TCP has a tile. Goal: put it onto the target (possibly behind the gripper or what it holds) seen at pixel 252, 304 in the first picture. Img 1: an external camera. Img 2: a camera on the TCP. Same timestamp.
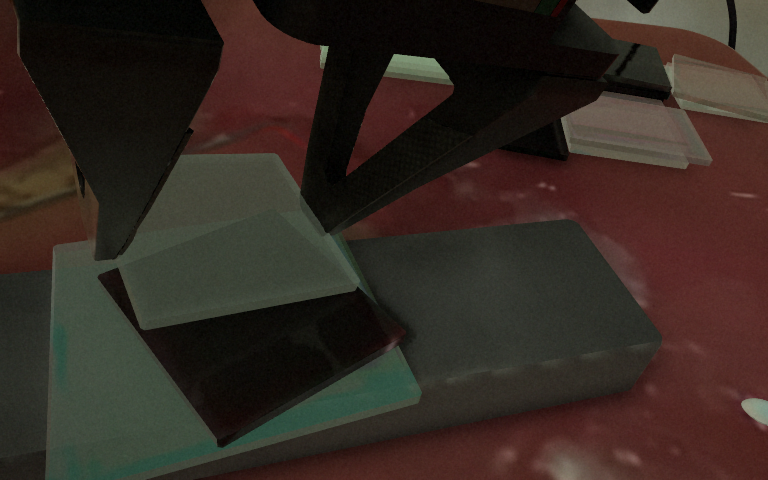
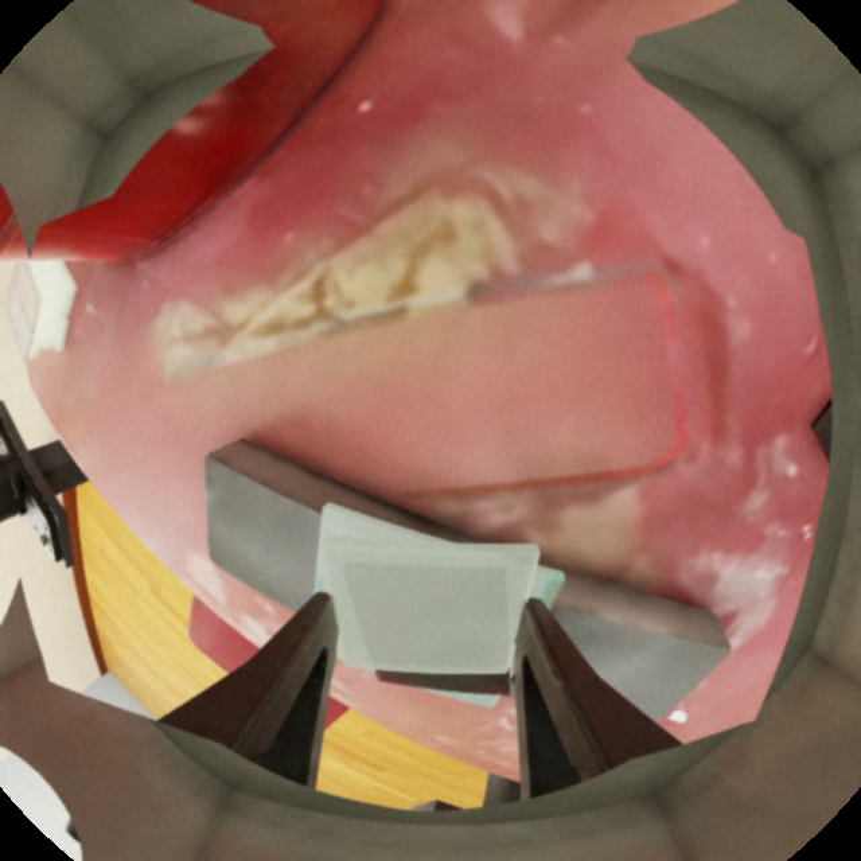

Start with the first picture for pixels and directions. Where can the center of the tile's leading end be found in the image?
(221,229)
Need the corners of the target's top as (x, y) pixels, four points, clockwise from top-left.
(95,275), (273,206), (408,332), (220,450)
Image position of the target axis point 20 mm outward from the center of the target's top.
(251,241)
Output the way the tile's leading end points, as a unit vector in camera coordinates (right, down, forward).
[-0.36, 0.72, 0.59]
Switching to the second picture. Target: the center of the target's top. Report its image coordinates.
(431,640)
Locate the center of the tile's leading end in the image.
(427,614)
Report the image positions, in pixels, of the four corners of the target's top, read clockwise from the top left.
(341,566), (508,572), (510,696), (377,683)
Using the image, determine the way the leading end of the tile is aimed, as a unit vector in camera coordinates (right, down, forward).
[0.03, -0.36, 0.93]
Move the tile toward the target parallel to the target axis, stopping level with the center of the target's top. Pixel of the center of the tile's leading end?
(434,596)
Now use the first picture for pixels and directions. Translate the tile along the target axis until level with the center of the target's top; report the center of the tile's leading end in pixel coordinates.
(222,253)
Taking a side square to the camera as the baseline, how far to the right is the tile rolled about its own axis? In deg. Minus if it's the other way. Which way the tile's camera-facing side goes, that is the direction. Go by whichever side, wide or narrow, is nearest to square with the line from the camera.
30
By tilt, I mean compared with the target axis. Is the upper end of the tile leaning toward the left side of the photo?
No
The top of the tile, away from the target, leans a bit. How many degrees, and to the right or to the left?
13° to the right
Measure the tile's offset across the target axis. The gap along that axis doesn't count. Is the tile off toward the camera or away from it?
away
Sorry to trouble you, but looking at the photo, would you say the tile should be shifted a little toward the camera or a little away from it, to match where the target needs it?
toward
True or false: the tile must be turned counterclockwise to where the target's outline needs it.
True
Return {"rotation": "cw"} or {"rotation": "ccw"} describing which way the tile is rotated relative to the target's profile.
{"rotation": "cw"}
